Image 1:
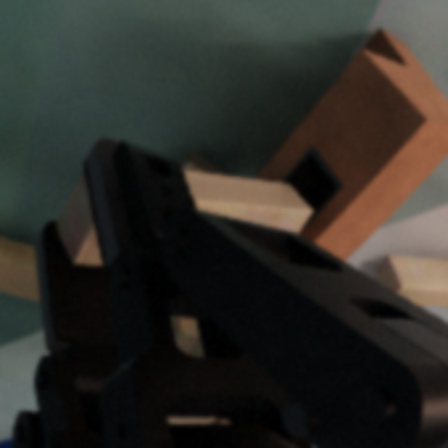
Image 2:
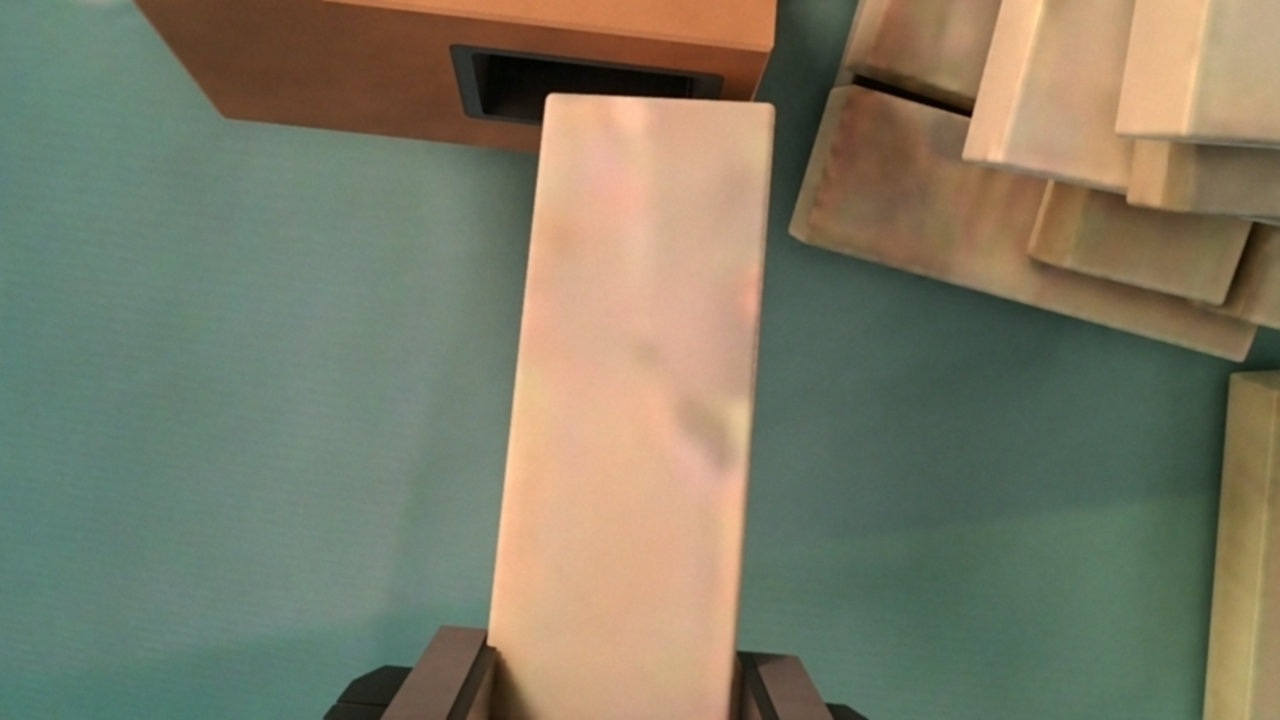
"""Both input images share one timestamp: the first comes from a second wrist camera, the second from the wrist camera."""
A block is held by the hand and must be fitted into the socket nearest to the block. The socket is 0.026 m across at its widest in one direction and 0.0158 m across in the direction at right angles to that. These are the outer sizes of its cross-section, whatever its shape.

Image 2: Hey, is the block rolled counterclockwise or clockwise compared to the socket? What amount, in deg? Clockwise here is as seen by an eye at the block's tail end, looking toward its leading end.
8.9 degrees counterclockwise

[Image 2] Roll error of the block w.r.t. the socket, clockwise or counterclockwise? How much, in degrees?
8.9 degrees counterclockwise

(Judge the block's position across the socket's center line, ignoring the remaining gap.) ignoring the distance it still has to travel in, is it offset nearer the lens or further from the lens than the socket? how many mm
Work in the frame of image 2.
nearer the lens, 4.6 mm

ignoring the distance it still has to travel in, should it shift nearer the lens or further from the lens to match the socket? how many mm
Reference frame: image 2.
further from the lens, 4.6 mm

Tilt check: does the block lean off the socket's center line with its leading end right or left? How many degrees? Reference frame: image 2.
0.3 degrees left

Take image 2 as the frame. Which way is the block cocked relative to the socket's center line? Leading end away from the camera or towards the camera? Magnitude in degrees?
3.5 degrees towards

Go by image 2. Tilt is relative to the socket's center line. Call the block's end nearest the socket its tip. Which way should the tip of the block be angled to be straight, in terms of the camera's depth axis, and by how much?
Away from the camera, 3.5°
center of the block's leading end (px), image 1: (282, 225)
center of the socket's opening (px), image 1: (299, 197)
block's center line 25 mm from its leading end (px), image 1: (226, 222)
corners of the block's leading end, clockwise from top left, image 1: (289, 182), (314, 211), (274, 268), (251, 238)
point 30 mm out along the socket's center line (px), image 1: (237, 194)
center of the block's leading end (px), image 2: (664, 121)
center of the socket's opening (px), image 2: (586, 97)
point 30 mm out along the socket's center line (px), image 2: (559, 342)
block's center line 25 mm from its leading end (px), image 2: (644, 337)
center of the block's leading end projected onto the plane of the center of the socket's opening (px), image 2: (667, 88)
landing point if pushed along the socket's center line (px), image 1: (289, 225)

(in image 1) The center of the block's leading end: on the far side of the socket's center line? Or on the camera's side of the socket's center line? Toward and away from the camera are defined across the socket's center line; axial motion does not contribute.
far side

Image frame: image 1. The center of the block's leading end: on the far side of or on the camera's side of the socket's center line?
far side
